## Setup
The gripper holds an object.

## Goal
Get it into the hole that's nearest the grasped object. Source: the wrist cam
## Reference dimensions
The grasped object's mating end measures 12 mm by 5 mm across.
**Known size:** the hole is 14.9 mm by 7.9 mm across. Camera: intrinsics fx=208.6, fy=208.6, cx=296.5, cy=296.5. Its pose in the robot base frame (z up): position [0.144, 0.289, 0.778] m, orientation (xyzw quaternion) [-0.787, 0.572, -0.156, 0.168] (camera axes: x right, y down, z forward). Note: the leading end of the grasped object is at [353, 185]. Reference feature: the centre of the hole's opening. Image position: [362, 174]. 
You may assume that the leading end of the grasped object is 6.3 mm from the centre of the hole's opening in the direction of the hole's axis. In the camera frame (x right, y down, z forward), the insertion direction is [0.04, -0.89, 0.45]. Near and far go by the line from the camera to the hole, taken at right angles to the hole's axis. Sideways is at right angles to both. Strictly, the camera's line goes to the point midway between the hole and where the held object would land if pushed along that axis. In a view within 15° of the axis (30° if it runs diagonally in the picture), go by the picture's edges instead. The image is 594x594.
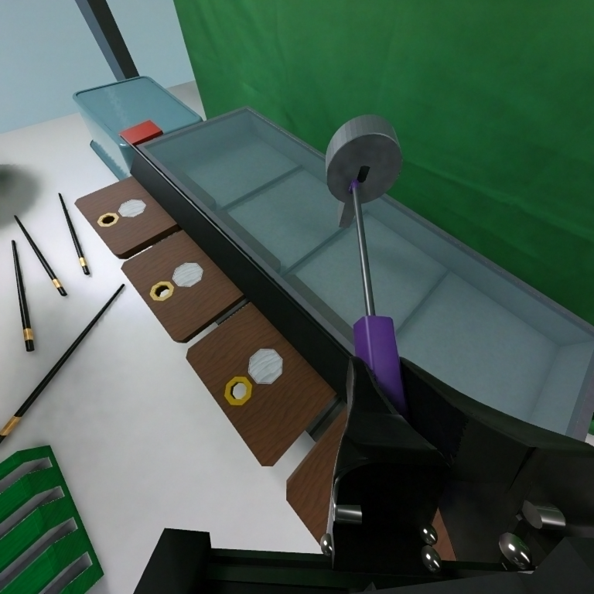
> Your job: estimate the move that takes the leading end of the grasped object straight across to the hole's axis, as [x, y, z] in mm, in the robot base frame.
[1.8, -6.9, 5.9]
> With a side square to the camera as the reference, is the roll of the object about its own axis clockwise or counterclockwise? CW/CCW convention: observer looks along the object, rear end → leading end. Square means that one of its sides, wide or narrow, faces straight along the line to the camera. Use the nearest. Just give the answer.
Clockwise
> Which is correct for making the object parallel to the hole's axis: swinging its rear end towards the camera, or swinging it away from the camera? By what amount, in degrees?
0°
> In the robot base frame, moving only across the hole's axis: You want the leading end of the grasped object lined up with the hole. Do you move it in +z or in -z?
+z
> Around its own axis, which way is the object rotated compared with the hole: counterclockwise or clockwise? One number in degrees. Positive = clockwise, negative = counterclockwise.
3
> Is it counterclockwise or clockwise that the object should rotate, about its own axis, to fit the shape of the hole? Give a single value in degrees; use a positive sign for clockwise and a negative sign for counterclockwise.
-3
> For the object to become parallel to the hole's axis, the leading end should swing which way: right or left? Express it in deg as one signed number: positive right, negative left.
0
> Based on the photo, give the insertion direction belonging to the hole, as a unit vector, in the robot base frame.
[0.97, 0.26, 0.00]
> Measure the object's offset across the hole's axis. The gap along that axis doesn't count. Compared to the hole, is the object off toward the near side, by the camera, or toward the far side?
Toward the far side, 2.4 mm.
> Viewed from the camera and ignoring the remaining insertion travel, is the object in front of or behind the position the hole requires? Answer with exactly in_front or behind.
behind
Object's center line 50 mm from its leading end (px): [358, 227]
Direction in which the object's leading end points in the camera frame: [0.04, -0.90, 0.44]
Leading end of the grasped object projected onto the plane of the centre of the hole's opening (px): [352, 180]
